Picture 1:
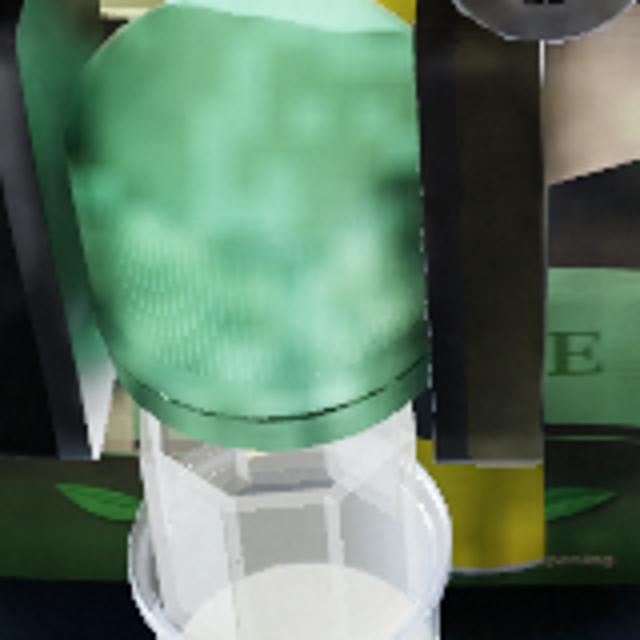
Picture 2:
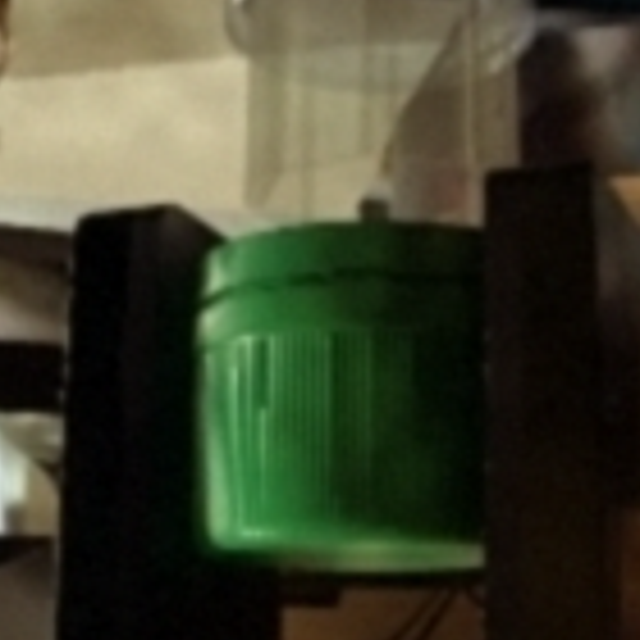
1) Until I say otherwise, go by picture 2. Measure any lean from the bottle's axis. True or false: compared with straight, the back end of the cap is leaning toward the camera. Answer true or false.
false
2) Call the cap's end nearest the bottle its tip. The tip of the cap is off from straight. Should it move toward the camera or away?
away
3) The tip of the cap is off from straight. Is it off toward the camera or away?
toward
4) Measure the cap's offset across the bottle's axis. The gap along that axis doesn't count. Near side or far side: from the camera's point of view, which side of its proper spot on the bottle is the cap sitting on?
Near side
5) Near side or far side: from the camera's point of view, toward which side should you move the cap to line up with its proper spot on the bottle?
Far side
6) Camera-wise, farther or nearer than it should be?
Nearer
